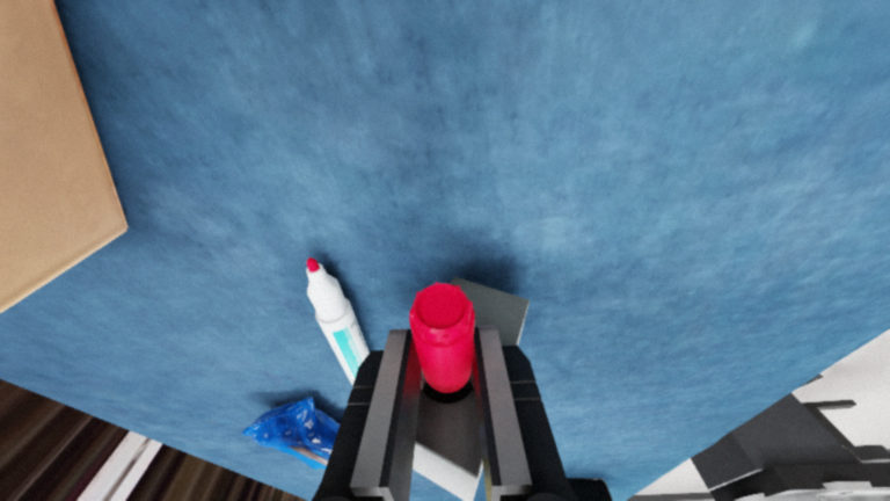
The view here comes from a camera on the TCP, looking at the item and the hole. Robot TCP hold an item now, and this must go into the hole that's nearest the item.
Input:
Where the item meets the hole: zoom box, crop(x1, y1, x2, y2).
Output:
crop(350, 220, 570, 440)
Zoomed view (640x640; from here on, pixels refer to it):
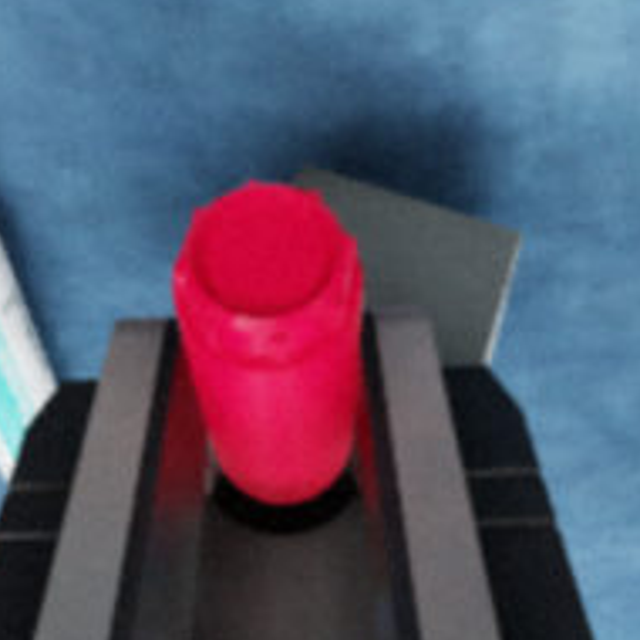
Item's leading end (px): [282, 428]
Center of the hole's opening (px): [282, 442]
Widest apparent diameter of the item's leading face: 146 px
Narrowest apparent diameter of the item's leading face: 139 px
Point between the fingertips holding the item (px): [276, 433]
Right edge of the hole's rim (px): [369, 437]
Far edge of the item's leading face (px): [279, 359]
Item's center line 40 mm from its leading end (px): [266, 270]
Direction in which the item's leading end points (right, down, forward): [0.04, 0.65, 0.76]
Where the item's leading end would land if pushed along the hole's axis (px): [283, 439]
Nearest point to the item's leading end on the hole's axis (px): [282, 431]
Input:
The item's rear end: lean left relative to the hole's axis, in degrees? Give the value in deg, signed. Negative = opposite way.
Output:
1.1
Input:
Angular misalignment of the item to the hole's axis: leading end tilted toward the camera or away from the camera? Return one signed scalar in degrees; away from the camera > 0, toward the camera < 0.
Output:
9.7
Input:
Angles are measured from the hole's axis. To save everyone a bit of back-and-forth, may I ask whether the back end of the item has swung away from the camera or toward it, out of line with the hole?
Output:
Toward
